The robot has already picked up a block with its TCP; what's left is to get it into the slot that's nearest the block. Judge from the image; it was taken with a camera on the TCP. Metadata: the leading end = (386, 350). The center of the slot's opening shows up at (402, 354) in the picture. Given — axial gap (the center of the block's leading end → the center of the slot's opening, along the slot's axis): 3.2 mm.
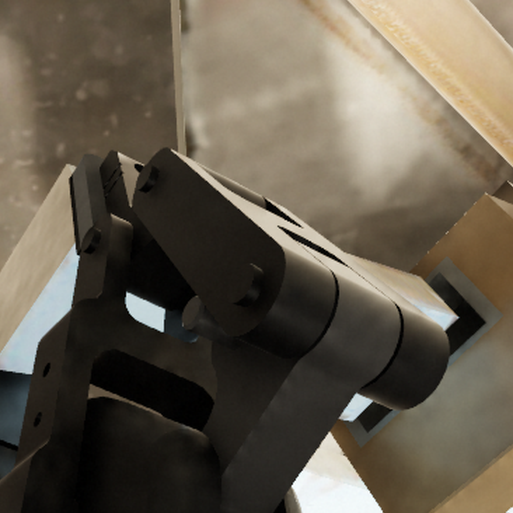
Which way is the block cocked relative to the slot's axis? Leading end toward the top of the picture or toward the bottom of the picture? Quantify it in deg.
0°
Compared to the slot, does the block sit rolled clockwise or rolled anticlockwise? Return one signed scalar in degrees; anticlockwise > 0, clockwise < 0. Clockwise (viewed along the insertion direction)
1
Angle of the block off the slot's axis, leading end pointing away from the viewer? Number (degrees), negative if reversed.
1
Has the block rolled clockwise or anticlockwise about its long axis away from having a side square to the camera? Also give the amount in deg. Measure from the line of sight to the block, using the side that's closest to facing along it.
35° clockwise
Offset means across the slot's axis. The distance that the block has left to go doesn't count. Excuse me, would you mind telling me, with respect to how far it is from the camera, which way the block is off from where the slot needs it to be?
Too far from the camera
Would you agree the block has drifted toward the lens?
No
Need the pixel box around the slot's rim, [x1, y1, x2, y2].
[331, 272, 486, 433]
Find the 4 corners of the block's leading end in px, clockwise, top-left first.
(421, 277), (458, 317), (352, 421), (322, 379)
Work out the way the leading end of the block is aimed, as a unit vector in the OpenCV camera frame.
[0.82, 0.19, 0.55]
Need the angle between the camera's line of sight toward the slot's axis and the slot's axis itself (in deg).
34
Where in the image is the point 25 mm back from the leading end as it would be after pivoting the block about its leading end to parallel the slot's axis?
(338, 340)
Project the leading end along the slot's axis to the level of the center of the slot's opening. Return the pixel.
(391, 351)
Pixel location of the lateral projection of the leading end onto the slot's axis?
(397, 352)
